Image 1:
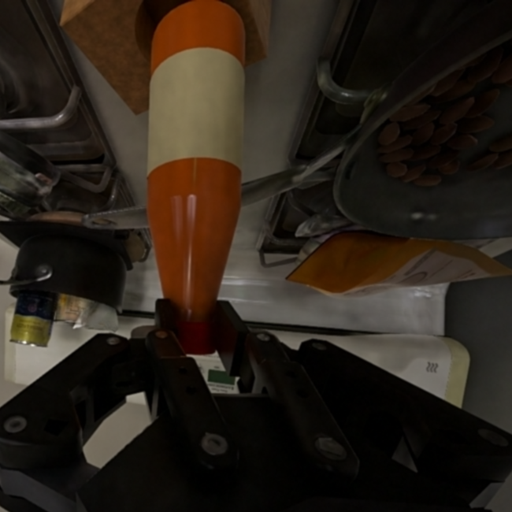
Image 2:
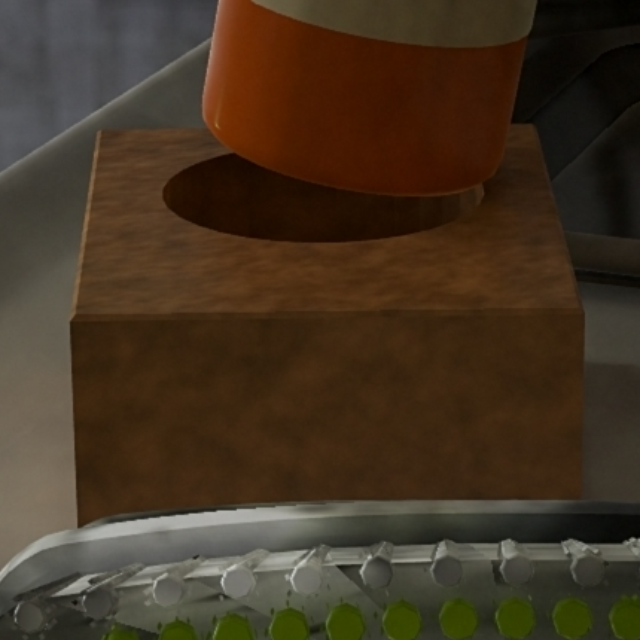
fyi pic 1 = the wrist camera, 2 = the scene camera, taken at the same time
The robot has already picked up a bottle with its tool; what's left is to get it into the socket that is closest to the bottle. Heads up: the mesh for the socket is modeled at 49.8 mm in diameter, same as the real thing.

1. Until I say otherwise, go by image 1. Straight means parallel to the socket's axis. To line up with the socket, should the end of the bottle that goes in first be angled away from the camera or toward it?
away
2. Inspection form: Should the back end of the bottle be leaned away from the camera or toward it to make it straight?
The back end should be leaned 9° toward the camera.
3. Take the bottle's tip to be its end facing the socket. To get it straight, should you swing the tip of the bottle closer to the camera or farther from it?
farther
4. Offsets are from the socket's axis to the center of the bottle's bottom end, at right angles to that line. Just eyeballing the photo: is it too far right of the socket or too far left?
It's too far right.
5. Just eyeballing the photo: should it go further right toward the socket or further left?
It should go further left.
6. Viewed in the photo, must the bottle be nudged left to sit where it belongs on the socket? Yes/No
Yes
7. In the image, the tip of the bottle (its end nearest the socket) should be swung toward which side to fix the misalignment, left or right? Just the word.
right
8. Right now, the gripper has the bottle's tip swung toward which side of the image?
Left
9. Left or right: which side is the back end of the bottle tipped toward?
Right
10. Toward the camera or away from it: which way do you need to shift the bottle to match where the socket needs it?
Away
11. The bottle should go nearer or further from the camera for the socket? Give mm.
Further, 1 mm.
